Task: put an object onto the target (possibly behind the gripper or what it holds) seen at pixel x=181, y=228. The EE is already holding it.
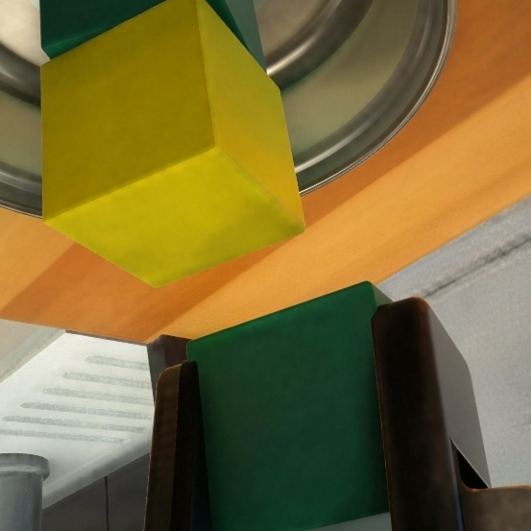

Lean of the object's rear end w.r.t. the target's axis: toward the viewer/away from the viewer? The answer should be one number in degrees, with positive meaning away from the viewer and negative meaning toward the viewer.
1
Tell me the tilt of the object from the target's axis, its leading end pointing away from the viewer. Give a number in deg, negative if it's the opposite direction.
-1
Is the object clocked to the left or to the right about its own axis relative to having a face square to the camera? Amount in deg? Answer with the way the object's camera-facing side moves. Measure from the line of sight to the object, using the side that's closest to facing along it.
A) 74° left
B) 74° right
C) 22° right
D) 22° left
D
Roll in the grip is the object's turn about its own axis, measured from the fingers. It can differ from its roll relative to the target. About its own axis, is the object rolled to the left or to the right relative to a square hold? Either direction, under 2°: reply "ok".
ok
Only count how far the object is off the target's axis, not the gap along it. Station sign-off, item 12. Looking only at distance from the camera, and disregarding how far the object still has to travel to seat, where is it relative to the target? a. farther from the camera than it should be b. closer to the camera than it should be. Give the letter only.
a
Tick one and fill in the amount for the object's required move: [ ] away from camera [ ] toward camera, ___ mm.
Toward camera, 9.6 mm
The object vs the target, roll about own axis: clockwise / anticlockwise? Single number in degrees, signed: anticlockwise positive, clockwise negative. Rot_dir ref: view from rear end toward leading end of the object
1
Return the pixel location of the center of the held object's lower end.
[316, 337]
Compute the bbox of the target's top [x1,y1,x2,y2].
[38, 146, 309, 291]
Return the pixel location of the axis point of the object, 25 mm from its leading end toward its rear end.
[346, 506]
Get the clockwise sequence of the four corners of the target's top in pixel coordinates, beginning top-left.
[38, 223], [216, 146], [309, 233], [155, 291]
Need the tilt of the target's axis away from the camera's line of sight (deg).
60°
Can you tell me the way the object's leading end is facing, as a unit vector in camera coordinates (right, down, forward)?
[-0.14, -0.88, 0.45]
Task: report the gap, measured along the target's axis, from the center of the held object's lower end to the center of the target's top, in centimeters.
1.67 cm
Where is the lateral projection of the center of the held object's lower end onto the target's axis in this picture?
[192, 330]
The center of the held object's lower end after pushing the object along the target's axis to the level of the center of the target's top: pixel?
[298, 242]
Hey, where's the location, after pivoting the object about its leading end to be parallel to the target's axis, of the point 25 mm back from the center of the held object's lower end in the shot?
[347, 505]
